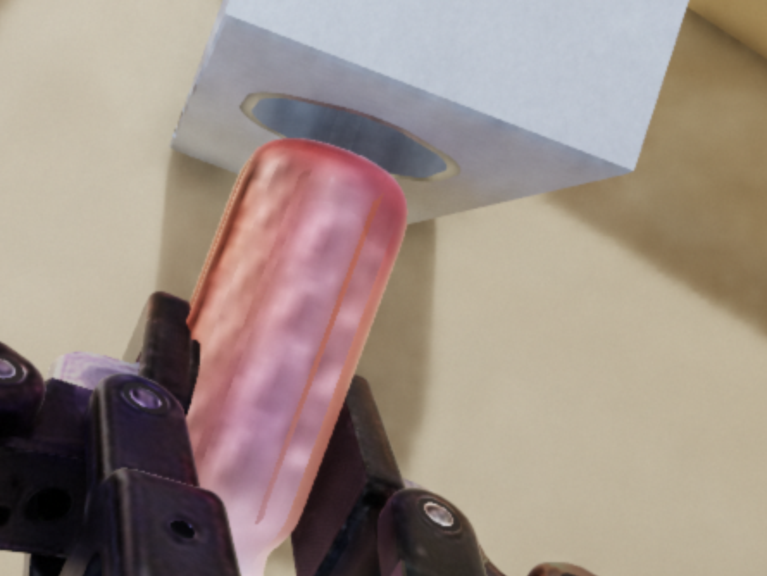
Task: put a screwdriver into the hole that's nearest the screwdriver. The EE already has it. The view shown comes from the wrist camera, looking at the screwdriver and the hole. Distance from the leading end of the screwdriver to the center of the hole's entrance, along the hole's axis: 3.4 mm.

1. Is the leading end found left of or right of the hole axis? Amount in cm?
Left, 0.04 cm

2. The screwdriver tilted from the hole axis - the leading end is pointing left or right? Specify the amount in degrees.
Right, 1°

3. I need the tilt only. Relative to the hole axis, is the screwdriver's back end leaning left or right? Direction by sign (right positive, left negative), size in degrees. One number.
-1

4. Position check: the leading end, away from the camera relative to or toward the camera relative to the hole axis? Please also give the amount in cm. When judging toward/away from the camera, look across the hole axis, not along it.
Toward, 0.39 cm

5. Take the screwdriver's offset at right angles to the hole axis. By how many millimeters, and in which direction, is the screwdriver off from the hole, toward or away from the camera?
3.9 mm toward the camera
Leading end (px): (339, 153)
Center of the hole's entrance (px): (346, 139)
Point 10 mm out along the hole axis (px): (327, 195)
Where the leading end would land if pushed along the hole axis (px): (346, 133)
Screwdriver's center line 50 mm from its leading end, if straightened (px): (237, 443)
